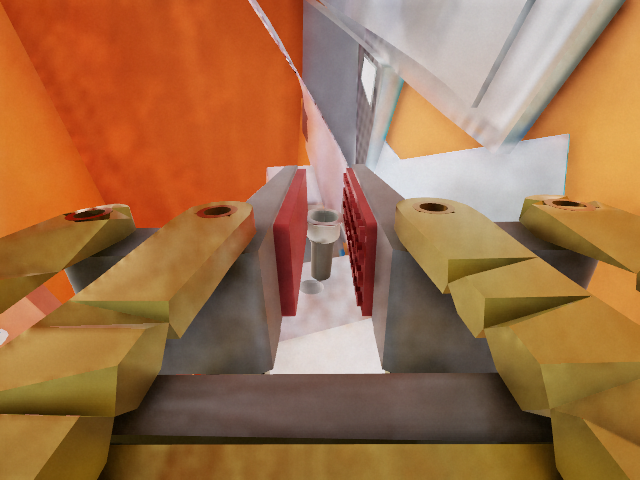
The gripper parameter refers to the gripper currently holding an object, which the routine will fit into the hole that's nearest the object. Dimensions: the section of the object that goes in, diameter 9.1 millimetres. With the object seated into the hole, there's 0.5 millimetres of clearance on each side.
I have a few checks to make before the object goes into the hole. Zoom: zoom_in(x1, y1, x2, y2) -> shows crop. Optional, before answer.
zoom_in(230, 180, 370, 320)
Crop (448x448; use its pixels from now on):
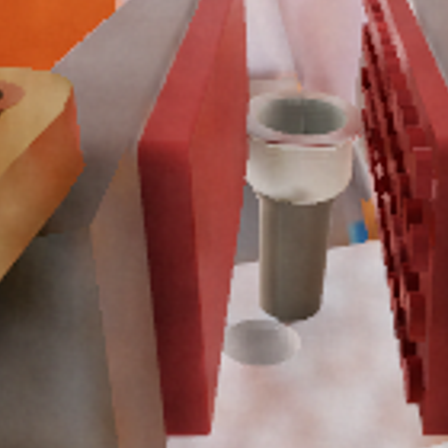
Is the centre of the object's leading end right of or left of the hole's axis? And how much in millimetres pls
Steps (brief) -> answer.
Leading end at [290, 305], hole at [260, 341]
Gap along the axis ≈ 2.3 mm
Pushed straight in, it lands at [289, 320]
Its miss has a component of 28.7 px right
Scale that way ≈ 7.7 px/mm
Offset = 28.7 / 7.7 = 3.7 mm
=> right, 3.7 mm
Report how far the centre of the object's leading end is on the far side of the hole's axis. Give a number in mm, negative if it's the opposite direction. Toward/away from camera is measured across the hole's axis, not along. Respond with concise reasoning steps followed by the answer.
Leading end at [290, 305], hole at [260, 341]
Gap along the axis ≈ 2.3 mm
Pushed straight in, it lands at [289, 320]
Its miss has a component of 22.1 px away from the camera
Scale that way ≈ 4.44 px/mm
Offset = 22.1 / 4.44 = 5.0 mm
=> 5.0
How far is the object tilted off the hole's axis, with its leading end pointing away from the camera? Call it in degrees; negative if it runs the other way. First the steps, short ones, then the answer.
If it were straight, the object would be seen about 57° from end-on
It's seen about 54° from end-on
Its tail end leans 57 - 54 = 3° towards the camera, so its leading end points away from the camera
=> 3
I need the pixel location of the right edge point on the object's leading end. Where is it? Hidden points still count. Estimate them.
[321, 307]
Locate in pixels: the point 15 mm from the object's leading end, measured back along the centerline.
[295, 207]
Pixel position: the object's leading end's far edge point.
[290, 287]
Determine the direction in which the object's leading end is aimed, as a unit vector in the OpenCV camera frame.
[-0.05, 0.87, 0.49]
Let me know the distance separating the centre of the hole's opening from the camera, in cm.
11.9 cm
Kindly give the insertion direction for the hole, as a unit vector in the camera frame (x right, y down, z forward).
[-0.03, 0.90, 0.44]
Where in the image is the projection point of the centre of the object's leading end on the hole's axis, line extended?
[260, 326]
